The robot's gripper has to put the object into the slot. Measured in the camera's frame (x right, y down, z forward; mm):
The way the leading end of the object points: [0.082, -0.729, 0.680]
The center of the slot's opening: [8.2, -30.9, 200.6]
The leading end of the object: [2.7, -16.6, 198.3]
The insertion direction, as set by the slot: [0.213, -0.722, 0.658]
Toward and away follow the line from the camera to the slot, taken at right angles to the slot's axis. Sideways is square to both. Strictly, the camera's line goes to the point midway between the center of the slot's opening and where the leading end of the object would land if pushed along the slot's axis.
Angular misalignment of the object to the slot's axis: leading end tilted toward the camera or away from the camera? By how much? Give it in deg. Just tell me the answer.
away, 2 deg
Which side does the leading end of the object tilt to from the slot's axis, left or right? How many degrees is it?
left, 7 deg
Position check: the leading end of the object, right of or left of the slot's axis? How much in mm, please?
left, 1.2 mm
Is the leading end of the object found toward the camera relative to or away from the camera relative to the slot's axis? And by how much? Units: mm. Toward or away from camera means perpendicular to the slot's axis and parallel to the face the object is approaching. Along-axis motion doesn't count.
away, 8.3 mm
